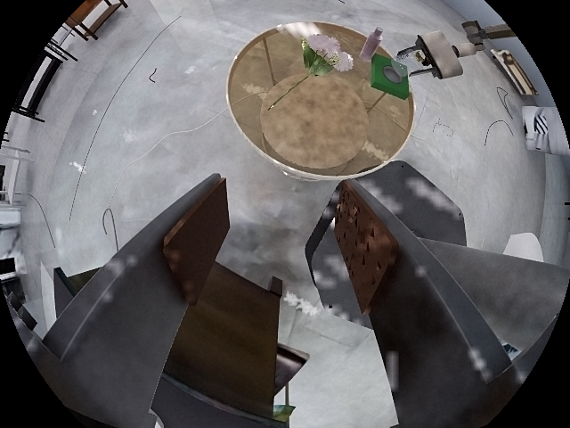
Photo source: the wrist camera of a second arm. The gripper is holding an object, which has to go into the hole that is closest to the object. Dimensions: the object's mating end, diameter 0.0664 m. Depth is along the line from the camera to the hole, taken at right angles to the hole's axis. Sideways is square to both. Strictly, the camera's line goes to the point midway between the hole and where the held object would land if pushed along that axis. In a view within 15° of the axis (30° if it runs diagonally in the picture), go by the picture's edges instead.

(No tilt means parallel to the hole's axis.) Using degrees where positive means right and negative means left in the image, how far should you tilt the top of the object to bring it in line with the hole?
-18.8°
